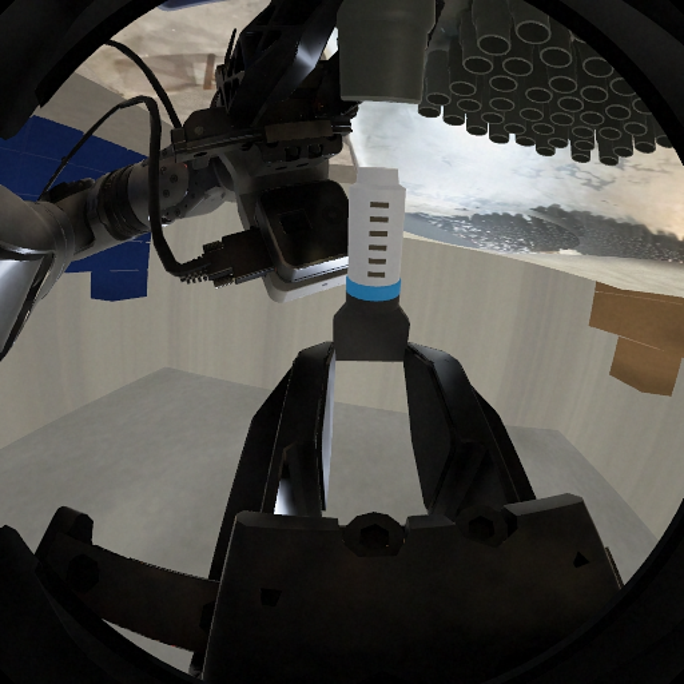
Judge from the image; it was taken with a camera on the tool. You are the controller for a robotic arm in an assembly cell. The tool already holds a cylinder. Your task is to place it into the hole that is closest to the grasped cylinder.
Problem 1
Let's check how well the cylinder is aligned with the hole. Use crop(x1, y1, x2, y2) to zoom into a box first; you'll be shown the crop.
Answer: crop(230, 0, 570, 340)
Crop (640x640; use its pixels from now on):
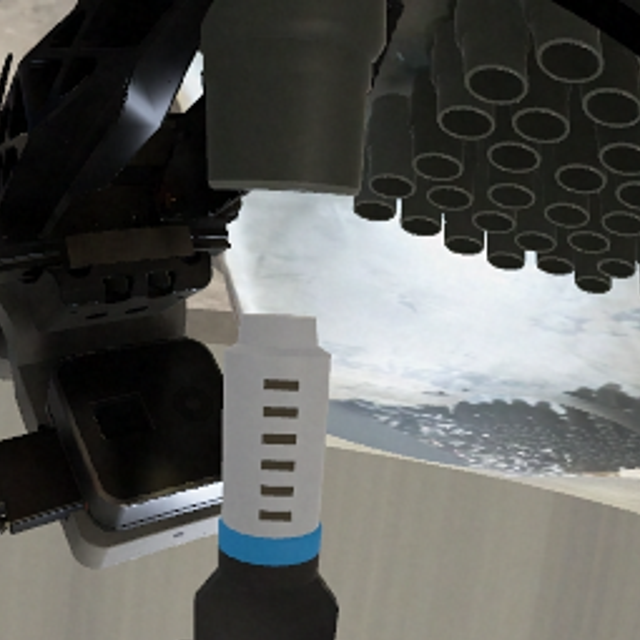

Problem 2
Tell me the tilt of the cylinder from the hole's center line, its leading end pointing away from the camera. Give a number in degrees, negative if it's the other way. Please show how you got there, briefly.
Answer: Leading end at (278, 315)
50 mm back along its center line: (264, 632)
If it were straight, that would be at (263, 606)
The difference has a component of 28.5 px nearer to the camera
At about 3.75 px/mm, that's 28.5 / 3.75 = 7.6 mm
Its tail end leans asin(7.6 / 50) = 9° that way, so its leading end points further from the camera
So: 9

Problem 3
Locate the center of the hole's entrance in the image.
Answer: (284, 189)

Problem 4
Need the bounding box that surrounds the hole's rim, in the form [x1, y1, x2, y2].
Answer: [217, 187, 351, 194]

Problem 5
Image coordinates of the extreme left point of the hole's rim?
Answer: (216, 188)

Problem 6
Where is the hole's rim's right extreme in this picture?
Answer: (351, 194)

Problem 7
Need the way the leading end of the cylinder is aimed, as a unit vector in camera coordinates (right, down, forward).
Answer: [0.00, -0.84, -0.55]

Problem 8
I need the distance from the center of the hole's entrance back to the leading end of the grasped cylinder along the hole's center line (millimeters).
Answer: 17.6 mm

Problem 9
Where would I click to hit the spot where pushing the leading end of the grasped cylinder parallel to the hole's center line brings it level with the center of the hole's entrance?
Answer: (282, 188)

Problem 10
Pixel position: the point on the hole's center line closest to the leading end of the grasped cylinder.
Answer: (280, 305)
